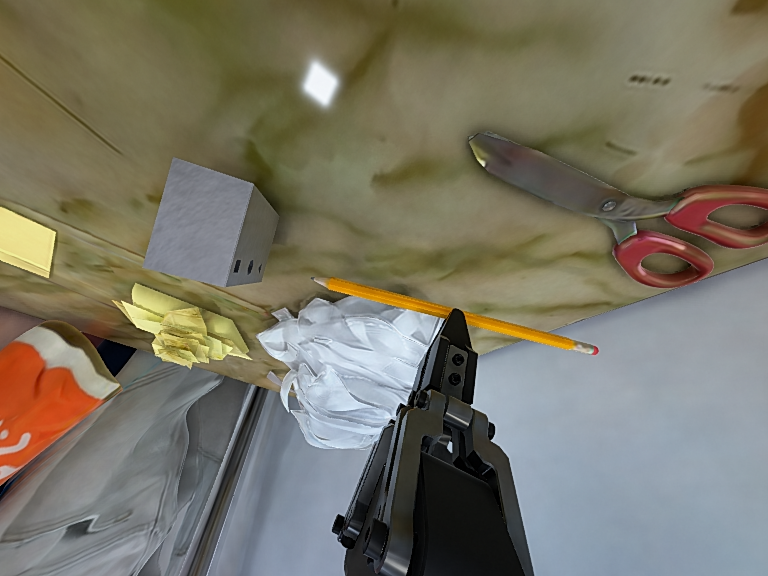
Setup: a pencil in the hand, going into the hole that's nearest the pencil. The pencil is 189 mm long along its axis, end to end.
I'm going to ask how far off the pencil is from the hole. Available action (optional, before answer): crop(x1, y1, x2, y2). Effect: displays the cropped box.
crop(230, 190, 380, 340)
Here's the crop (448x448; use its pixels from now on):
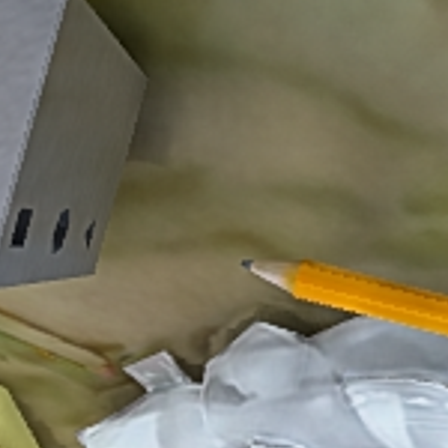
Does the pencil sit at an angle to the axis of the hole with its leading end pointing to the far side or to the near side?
far side
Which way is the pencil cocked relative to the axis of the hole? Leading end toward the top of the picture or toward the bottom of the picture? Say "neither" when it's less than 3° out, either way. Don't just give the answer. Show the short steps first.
Leading end at (241, 262)
30 mm back along its center line: (390, 301)
If it were straight, that would be at (389, 302)
The difference has a component of 1.3 px toward the top of the picture
At about 4.95 px/mm, that's 1.3 / 4.95 = 0.3 mm
Its rear end leans asin(0.3 / 30) = 1° that way, so its leading end points toward the bottom of the picture
=> neither
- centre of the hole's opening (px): (61, 231)
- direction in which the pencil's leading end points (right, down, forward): [-0.96, -0.25, -0.10]
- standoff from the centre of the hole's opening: 32.8 mm
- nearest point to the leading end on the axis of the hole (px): (237, 277)
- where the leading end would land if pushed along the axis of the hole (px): (64, 215)
